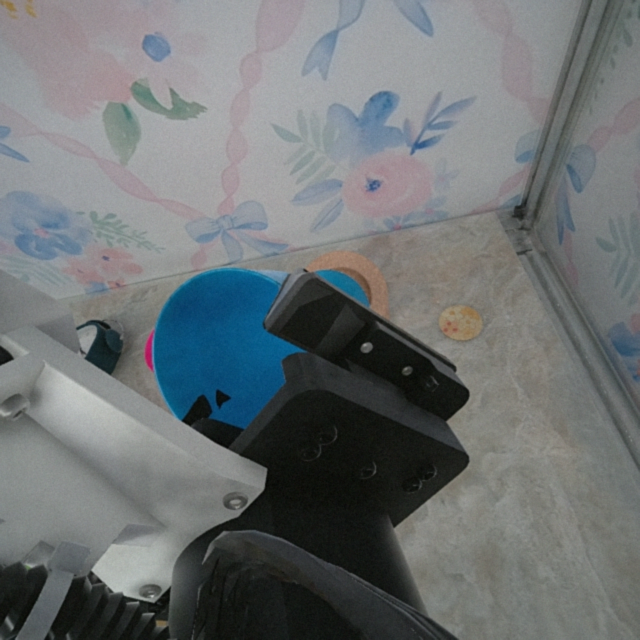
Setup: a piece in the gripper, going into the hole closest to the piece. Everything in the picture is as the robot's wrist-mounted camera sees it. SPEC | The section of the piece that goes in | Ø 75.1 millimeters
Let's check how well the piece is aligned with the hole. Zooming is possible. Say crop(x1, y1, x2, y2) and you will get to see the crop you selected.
crop(190, 190, 400, 400)
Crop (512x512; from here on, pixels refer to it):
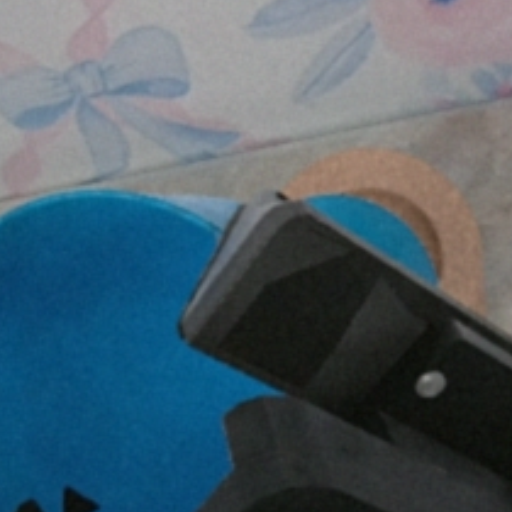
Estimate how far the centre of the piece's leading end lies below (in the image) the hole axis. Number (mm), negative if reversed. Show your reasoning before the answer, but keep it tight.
Leading end at (334, 301), hole at (368, 262)
Gap along the axis ≈ 162.3 mm
Pushed straight in, it lands at (379, 280)
Its miss has a component of 17.9 px toward the bottom of the picture
Scale that way ≈ 1.87 px/mm
Offset = 17.9 / 1.87 = 9.6 mm
=> 9.6
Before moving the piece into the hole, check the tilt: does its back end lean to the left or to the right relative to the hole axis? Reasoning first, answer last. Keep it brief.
Leading end at (334, 301)
50 mm back along its center line: (293, 322)
If it were straight, that would be at (309, 313)
The difference has a component of 16.5 px to the left
At about 3.28 px/mm, that's 16.5 / 3.28 = 5.0 mm
Its back end leans asin(5.0 / 50) = 6° that way, so its leading end points to the right
=> left
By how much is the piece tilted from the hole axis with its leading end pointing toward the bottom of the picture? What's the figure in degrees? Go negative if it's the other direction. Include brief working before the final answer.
Leading end at (334, 301)
50 mm back along its center line: (293, 322)
If it were straight, that would be at (309, 313)
The difference has a component of 9.9 px toward the bottom of the picture
At about 3.32 px/mm, that's 9.9 / 3.32 = 3.0 mm
Its back end leans asin(3.0 / 50) = 3° that way, so its leading end points toward the top of the picture
=> -3
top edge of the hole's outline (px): (368, 187)
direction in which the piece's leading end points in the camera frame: [0.27, -0.14, 0.95]
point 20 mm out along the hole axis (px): (363, 263)
